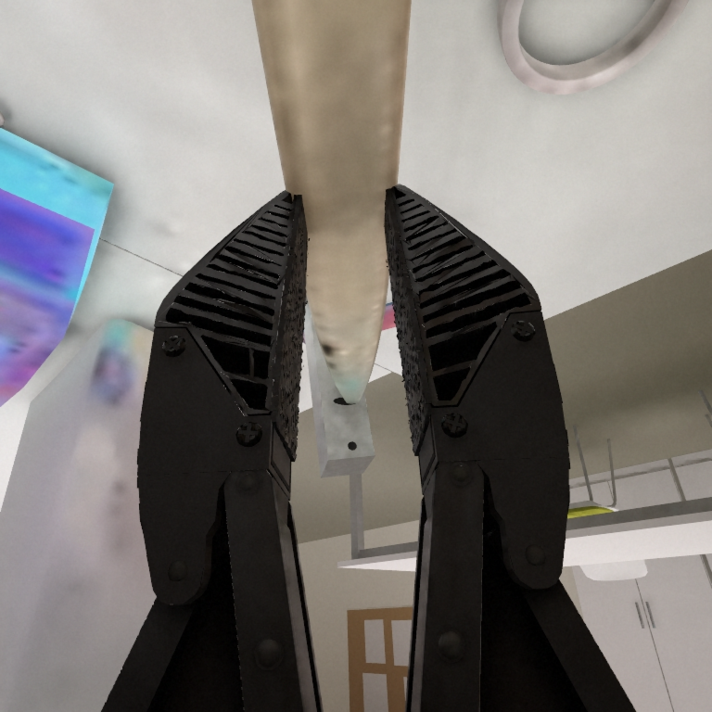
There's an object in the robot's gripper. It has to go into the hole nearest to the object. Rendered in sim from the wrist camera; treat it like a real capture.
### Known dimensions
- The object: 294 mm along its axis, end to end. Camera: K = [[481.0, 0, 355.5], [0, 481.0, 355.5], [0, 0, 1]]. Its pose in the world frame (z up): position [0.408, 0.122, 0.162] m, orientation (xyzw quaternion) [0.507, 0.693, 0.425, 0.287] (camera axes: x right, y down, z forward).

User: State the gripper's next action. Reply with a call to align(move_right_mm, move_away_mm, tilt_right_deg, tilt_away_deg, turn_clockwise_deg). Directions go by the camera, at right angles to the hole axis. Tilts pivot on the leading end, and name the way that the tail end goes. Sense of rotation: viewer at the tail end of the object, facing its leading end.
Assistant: align(-3.7, 0.4, 10, 4, 0)
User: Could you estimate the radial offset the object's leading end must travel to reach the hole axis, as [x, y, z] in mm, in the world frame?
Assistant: [0.5, -3.3, -1.7]
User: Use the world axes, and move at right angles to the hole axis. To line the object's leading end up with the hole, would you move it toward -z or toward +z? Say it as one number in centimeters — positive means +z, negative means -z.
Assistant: -0.17
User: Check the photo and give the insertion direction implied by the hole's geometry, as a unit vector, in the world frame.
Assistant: [0.99, 0.16, 0.00]
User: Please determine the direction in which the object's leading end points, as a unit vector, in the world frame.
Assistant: [0.94, 0.33, 0.01]
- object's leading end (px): [352, 402]
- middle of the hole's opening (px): [345, 401]
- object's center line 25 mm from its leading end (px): [351, 381]
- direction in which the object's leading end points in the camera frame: [0.01, 0.48, 0.88]
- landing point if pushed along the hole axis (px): [352, 404]
